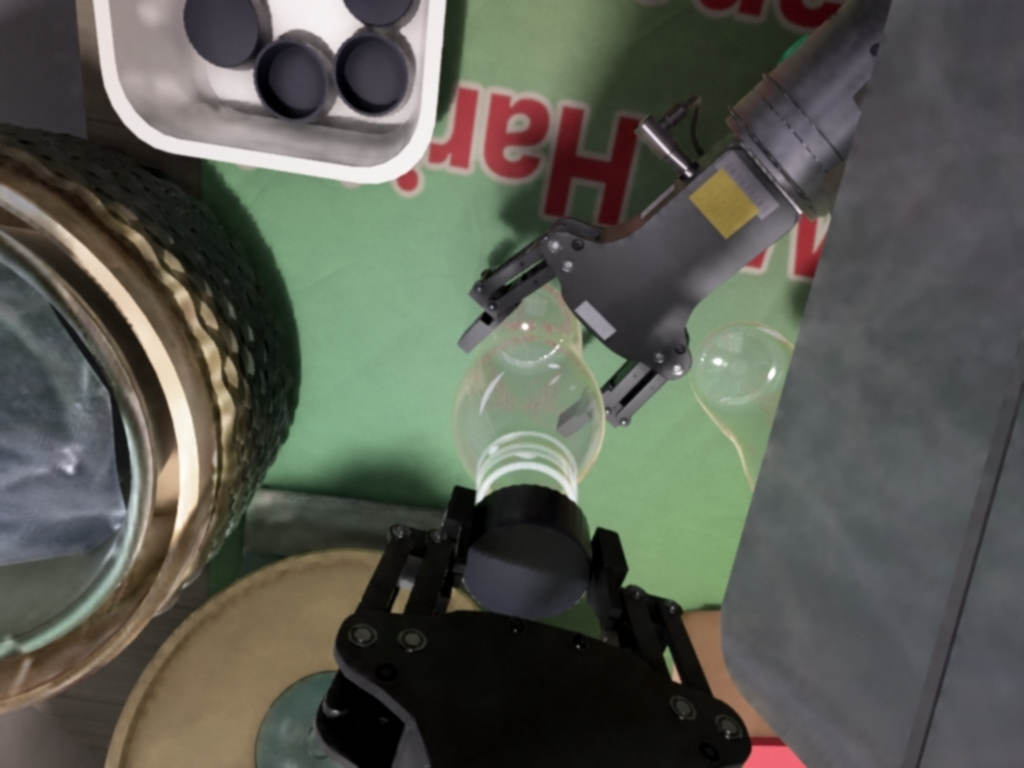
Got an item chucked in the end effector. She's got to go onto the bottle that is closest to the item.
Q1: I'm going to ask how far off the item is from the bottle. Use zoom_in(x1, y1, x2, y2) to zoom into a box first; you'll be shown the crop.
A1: zoom_in(410, 430, 620, 640)
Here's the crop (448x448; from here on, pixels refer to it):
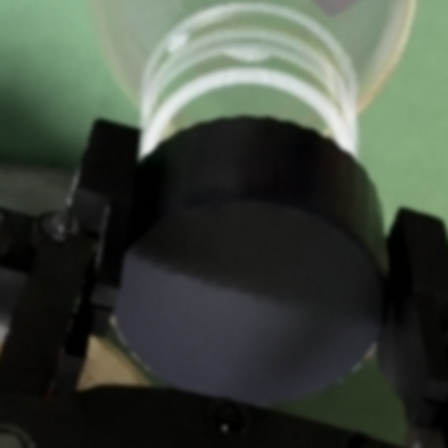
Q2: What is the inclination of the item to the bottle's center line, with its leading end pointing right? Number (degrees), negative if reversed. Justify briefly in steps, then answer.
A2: Leading end at [251, 222]
10 mm back along its center line: [248, 268]
If it were straight, that would be at [250, 263]
The difference has a component of 1.7 px left
At about 6.88 px/mm, that's 1.7 / 6.88 = 0.2 mm
Its back end leans asin(0.2 / 10) = 1° that way, so its leading end points right
Answer: 1
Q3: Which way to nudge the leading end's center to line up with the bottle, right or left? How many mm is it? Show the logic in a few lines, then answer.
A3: Leading end at [251, 222], bottle at [248, 167]
Gap along the axis ≈ 5.9 mm
Pushed straight on, it lands at [251, 200]
Its miss has a component of 3.7 px right
Scale that way ≈ 6.43 px/mm
Offset = 3.7 / 6.43 = 0.6 mm
Answer: left, 0.6 mm
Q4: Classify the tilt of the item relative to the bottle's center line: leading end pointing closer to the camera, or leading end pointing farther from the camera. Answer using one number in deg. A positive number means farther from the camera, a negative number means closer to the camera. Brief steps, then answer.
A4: If it were straight, the item would be seen about 35° from end-on
It's seen about 41° from end-on
Its back end leans 41 - 35 = 6° farther from the camera, so its leading end points closer to the camera
Answer: -6
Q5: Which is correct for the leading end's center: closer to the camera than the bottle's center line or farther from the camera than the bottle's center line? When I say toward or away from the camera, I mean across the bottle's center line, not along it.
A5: farther
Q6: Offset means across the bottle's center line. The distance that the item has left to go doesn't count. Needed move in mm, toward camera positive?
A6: 6.1 mm
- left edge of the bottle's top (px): [139, 164]
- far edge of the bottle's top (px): [246, 257]
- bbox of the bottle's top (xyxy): [140, 71, 356, 256]
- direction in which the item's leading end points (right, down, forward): [0.06, -0.45, 0.89]
